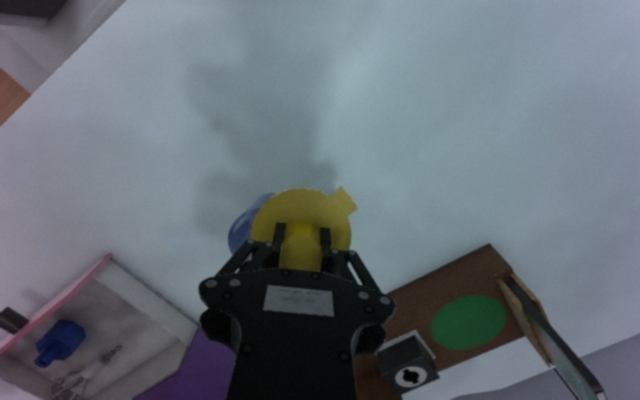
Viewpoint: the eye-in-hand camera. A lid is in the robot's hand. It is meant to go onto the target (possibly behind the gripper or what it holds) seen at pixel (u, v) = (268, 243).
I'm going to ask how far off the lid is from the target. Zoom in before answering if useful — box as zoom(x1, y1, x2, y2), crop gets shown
zoom(190, 50, 460, 320)
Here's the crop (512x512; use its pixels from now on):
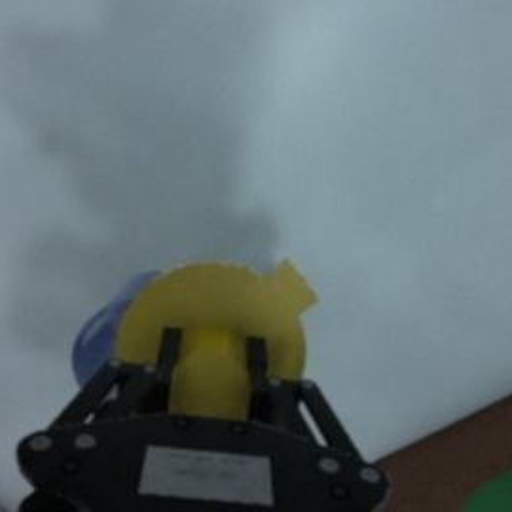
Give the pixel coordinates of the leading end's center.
[211, 344]
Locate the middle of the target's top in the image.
[148, 366]
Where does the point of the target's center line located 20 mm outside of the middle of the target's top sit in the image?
[142, 393]
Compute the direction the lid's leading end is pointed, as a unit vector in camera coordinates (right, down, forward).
[-0.04, -0.27, 0.96]
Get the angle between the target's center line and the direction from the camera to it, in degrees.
34
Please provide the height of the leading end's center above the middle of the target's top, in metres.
0.029
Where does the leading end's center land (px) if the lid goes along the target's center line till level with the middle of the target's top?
[213, 308]
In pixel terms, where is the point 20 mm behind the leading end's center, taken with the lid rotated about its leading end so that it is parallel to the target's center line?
[209, 374]
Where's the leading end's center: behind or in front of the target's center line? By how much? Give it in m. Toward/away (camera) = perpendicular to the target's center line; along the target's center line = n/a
0.033 m in front
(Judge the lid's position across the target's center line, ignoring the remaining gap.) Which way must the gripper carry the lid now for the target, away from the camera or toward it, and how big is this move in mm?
Away from the camera, 33 mm.
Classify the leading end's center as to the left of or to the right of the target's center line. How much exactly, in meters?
0.024 m right
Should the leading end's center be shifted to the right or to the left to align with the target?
left
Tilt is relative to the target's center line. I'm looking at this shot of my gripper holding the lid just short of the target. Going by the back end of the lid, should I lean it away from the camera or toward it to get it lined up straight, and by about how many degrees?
Away from the camera, 10°
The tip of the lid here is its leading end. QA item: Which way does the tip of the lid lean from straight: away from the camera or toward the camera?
The tip leans 10° away from the camera.
